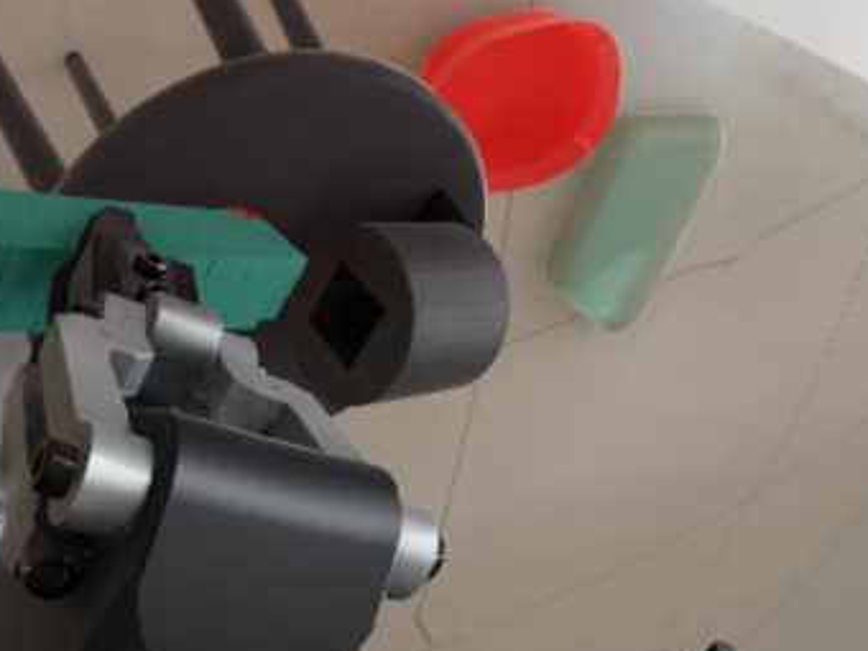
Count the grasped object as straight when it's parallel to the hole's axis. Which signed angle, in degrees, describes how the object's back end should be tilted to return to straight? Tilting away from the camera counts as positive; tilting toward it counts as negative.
+9°
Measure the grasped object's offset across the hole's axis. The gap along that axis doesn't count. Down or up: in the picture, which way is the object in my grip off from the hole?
up
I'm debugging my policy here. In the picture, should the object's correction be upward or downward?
Downward
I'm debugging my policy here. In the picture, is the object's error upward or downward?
Upward
